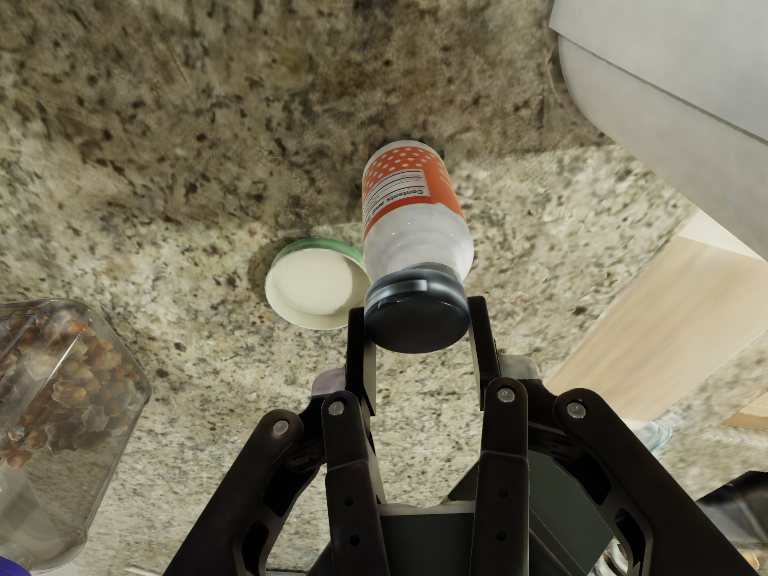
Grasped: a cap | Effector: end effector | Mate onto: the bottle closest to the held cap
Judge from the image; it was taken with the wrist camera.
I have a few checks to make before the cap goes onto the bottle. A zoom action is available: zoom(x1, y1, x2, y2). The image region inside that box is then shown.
zoom(320, 180, 490, 350)
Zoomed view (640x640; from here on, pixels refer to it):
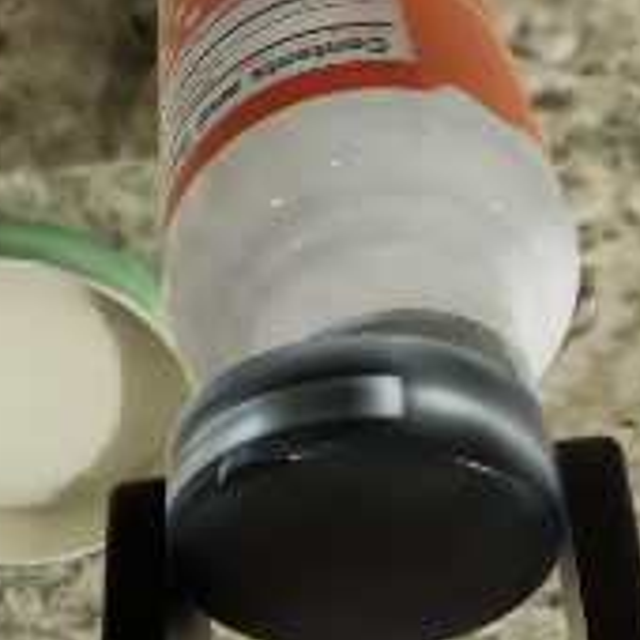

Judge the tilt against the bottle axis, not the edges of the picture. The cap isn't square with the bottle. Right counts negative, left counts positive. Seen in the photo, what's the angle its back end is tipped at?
4.5°

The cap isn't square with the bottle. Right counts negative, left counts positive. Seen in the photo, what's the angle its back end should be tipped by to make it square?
-4.5°

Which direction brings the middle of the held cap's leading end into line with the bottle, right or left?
right

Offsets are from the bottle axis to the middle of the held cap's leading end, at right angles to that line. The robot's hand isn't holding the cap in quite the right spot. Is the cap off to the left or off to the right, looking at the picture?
It's off to the left.

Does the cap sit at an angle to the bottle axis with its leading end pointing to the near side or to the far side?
near side

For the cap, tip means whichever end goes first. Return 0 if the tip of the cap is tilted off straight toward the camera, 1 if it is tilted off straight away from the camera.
0

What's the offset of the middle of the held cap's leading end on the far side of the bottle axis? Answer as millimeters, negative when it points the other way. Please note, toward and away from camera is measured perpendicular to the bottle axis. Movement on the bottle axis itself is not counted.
-2.2

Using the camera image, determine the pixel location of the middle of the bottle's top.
[395, 424]

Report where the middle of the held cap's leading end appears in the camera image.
[357, 451]

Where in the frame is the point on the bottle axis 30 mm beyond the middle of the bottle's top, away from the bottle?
[433, 632]

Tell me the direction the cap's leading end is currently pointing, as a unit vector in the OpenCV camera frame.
[0.00, -0.80, 0.60]

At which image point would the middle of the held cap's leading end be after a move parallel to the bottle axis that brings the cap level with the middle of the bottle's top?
[351, 415]
